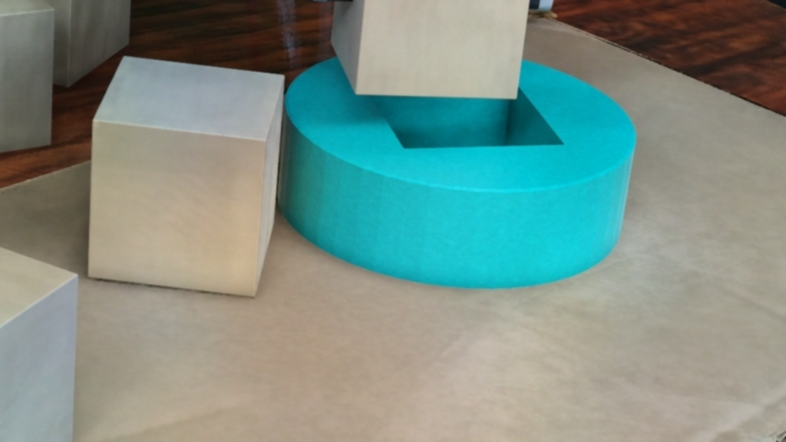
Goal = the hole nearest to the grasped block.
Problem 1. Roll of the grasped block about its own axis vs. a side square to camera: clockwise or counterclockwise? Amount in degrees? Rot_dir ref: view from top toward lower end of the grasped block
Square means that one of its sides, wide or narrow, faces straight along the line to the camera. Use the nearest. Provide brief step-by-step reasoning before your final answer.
Across its lower end, its midline runs from [342, 68] to [498, 73]
Square to the camera, that would run from [341, 62] to [500, 79]
So it's rolled about 13° counterclockwise
Answer: Counterclockwise, 13°
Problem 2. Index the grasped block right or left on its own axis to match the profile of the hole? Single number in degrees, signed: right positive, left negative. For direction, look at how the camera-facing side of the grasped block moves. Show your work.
Across its lower end, its midline runs from [342, 68] to [498, 73]
Matched to the hole, that would run from [343, 70] to [496, 70]
So it's rolled about 5° left
Answer: 5
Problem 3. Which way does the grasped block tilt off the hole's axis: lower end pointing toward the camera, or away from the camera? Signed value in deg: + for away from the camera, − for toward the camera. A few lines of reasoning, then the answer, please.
Lower end at [421, 70]
20 mm back along its center line: [426, 20]
If it were straight, that would be at [426, 21]
The difference has a component of 1.2 px away from the camera
At about 0.96 px/mm, that's 1.2 / 0.96 = 1.2 mm
Its top leans asin(1.2 / 20) = 3° that way, so its lower end points toward the camera
Answer: -3
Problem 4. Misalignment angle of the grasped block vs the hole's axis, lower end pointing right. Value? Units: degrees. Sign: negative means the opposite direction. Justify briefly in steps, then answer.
Lower end at [421, 70]
20 mm back along its center line: [426, 20]
If it were straight, that would be at [426, 21]
The difference has a component of 0.4 px left
At about 2.69 px/mm, that's 0.4 / 2.69 = 0.1 mm
Its top leans asin(0.1 / 20) = 0° that way
Answer: 0
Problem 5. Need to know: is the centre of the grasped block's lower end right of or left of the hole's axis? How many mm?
Left, 16.8 mm
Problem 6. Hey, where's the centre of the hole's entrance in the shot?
[460, 112]
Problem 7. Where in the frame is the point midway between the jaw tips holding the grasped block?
[429, 3]
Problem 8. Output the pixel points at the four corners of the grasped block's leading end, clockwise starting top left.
[330, 42], [482, 48], [516, 100], [354, 95]
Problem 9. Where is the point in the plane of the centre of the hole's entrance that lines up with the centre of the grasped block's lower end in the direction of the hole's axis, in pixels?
[417, 107]
